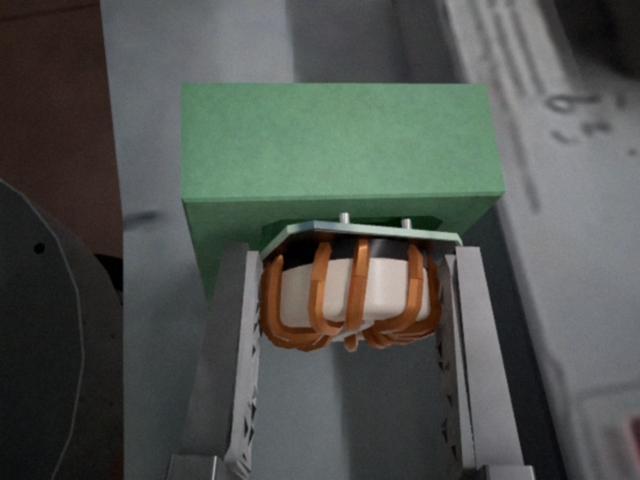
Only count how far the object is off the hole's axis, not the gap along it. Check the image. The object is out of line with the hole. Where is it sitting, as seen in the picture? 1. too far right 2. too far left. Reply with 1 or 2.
1
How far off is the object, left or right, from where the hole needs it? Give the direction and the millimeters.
0.6 mm right
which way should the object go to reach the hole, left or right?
left
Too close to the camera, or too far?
Too close.
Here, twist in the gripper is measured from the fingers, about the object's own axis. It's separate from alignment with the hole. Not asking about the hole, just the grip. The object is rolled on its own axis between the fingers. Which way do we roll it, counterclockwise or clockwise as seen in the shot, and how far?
Counterclockwise, 24°
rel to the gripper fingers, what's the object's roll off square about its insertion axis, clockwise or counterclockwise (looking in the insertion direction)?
clockwise
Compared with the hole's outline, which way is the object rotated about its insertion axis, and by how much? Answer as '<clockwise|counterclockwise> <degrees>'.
clockwise 16
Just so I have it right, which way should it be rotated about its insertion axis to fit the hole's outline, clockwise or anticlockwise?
Anticlockwise
